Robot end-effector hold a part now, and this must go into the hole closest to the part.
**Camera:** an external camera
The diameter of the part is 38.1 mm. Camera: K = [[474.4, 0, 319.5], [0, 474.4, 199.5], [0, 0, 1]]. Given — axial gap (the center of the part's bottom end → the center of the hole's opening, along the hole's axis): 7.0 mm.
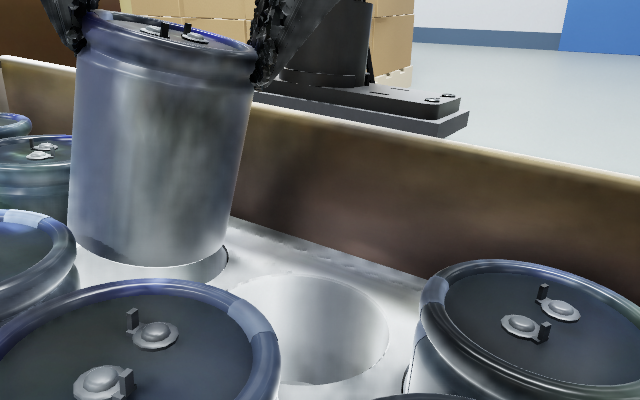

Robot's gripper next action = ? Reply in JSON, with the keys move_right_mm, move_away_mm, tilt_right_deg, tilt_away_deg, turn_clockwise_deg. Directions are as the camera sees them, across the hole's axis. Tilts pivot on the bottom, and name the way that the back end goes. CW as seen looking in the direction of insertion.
{"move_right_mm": -0.3, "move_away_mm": -1.9, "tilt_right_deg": -8, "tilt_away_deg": 5, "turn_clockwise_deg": 0}
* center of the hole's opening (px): [149, 257]
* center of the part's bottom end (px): [150, 230]
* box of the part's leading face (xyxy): [66, 198, 224, 270]
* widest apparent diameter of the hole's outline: 162 px
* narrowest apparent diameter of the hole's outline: 71 px
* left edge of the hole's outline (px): [64, 264]
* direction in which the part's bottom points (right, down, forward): [-0.24, 0.90, 0.36]
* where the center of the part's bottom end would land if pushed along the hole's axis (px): [151, 254]
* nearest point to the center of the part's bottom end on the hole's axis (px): [148, 233]
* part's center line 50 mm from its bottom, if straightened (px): [140, 24]
